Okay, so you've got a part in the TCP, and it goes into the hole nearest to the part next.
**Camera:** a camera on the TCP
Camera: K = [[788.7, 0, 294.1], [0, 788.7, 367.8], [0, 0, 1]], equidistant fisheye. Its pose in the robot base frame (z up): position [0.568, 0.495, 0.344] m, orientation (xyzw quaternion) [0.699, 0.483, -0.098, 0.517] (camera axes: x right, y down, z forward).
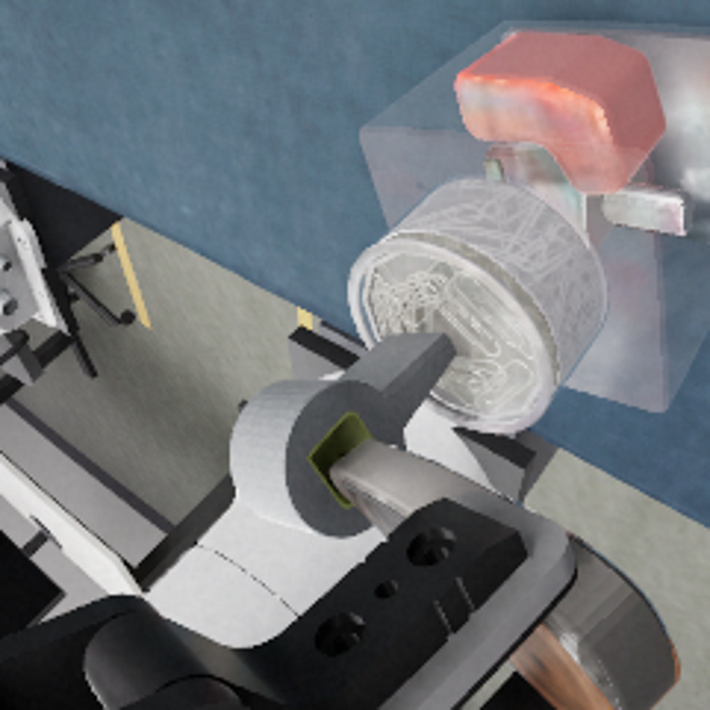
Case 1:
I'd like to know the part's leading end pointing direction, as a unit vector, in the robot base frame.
[-0.13, -0.95, -0.29]

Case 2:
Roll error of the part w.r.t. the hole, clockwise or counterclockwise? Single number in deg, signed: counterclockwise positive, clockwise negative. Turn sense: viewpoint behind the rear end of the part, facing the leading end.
0

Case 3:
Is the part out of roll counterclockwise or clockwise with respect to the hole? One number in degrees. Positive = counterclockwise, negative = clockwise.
0

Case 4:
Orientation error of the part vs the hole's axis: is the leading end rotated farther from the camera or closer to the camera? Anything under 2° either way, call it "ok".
Farther

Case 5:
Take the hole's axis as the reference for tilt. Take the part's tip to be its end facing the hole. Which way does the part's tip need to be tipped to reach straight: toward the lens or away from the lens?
Toward the lens, by 5°.

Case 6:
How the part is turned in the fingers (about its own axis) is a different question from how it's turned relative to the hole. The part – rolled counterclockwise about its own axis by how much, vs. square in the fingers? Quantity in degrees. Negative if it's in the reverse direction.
2

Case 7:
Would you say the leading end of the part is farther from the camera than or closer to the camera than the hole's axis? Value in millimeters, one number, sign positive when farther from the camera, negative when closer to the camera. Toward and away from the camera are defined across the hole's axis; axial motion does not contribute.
-2.4

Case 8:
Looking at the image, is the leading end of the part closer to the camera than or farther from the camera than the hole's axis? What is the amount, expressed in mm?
2.4 mm closer

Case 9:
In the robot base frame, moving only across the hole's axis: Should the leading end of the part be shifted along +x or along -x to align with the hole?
+x

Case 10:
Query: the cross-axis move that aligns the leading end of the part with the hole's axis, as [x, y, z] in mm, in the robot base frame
[2.0, 0.0, -1.3]

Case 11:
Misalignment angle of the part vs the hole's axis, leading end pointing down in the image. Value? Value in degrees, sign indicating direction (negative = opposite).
-18

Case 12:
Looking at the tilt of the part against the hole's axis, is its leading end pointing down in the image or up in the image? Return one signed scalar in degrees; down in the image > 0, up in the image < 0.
-18

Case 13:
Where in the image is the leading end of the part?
[351, 459]

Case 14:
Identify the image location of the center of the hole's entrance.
[349, 460]

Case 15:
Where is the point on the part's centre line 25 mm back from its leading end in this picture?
[414, 508]

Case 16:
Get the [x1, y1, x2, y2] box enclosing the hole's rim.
[309, 410, 386, 510]

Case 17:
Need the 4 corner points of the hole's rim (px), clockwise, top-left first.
[352, 410], [386, 463], [346, 510], [309, 456]

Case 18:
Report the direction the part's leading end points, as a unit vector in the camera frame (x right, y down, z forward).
[-0.43, -0.29, 0.86]

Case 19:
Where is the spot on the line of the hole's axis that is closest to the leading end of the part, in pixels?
[359, 462]

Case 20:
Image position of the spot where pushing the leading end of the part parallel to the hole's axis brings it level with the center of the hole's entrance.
[341, 457]
